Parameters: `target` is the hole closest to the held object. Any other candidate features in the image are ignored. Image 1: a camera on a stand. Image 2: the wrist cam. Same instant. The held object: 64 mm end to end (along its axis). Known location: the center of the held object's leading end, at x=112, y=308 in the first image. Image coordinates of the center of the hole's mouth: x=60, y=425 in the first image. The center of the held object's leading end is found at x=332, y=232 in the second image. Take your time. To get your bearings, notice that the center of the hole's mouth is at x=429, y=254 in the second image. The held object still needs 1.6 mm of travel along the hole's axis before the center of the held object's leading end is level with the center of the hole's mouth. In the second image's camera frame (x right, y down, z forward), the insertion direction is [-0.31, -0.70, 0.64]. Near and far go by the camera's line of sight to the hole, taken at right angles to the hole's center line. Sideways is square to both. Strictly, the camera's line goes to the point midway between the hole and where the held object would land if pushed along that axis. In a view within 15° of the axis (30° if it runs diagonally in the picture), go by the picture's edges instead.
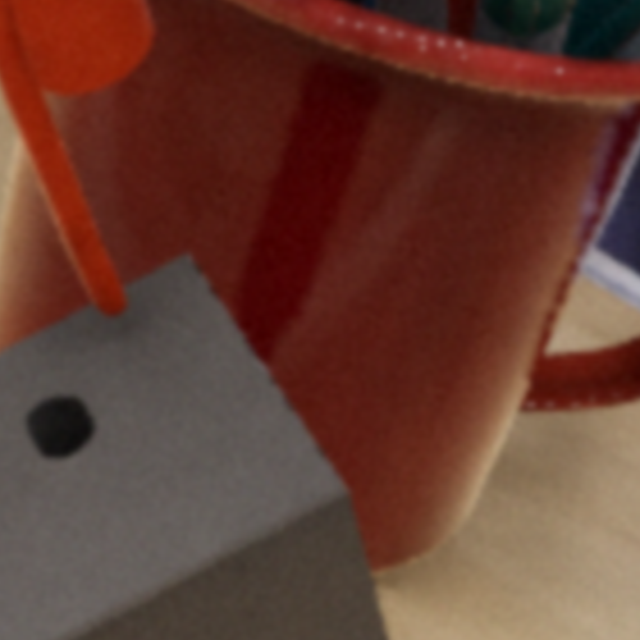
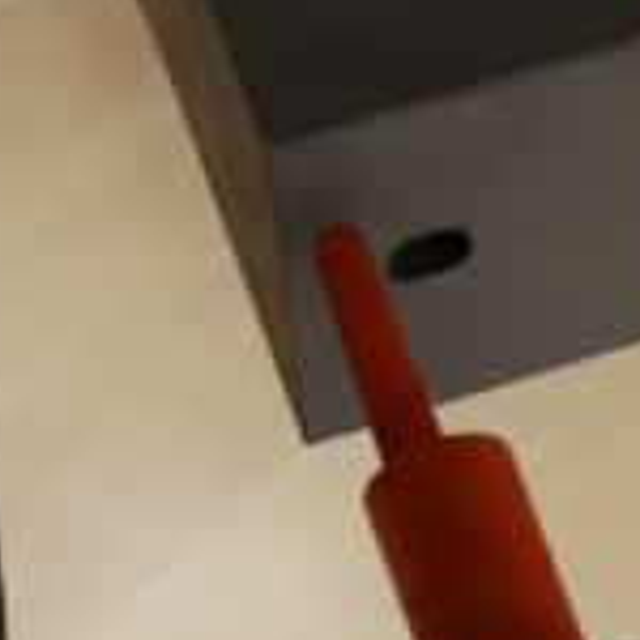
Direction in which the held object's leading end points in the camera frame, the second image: [-0.29, -0.71, 0.65]
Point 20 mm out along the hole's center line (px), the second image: x=530, y=495
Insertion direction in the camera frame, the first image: [0.22, 0.45, 0.86]
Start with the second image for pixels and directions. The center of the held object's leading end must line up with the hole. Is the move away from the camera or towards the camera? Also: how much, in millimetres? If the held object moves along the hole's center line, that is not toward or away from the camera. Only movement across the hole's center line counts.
9.3 mm away
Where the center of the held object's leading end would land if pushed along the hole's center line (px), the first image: x=118, y=321
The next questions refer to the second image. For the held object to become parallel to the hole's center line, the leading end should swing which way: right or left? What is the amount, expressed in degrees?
1° left
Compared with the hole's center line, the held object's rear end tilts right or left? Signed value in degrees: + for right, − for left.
-1
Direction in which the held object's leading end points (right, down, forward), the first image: [0.22, 0.47, 0.86]
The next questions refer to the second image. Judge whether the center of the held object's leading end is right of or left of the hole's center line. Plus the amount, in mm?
5.4 mm left
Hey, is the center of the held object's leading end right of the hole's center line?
No
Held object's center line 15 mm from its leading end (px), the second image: x=401, y=418
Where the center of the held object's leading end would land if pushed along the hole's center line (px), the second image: x=325, y=213
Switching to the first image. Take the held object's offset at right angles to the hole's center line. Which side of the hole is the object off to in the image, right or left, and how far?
Right, 7.5 mm
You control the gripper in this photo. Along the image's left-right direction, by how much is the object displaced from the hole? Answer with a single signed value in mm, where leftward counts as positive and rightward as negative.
-7.5 mm
